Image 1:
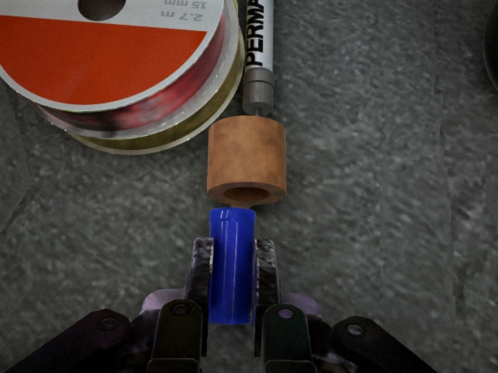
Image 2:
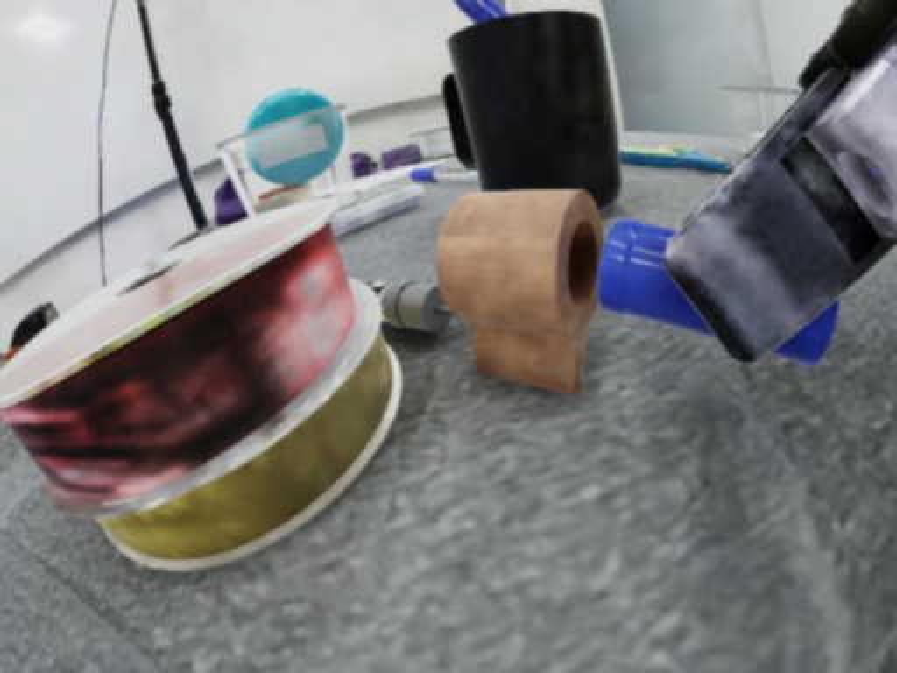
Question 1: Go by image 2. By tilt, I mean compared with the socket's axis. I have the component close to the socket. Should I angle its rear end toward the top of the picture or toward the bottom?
Top
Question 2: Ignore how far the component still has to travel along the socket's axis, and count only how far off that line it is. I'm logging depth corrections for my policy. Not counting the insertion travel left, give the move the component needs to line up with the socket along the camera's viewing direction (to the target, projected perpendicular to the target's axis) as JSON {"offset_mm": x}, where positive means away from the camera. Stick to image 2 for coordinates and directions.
{"offset_mm": 5.6}
